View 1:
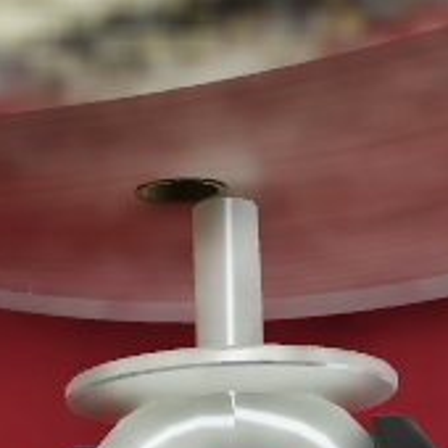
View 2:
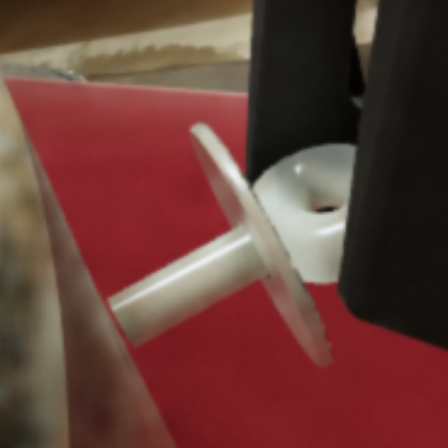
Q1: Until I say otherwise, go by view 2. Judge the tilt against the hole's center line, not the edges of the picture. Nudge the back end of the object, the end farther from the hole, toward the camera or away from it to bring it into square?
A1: Away from it

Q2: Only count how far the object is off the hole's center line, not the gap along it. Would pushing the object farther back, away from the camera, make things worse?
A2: Yes

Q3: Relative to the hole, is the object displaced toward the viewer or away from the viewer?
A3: Away from the viewer

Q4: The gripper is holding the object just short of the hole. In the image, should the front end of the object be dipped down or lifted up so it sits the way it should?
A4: up

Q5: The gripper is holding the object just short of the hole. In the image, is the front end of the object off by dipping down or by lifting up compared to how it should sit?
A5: down

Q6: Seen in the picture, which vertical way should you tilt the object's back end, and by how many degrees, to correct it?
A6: Down, 4°
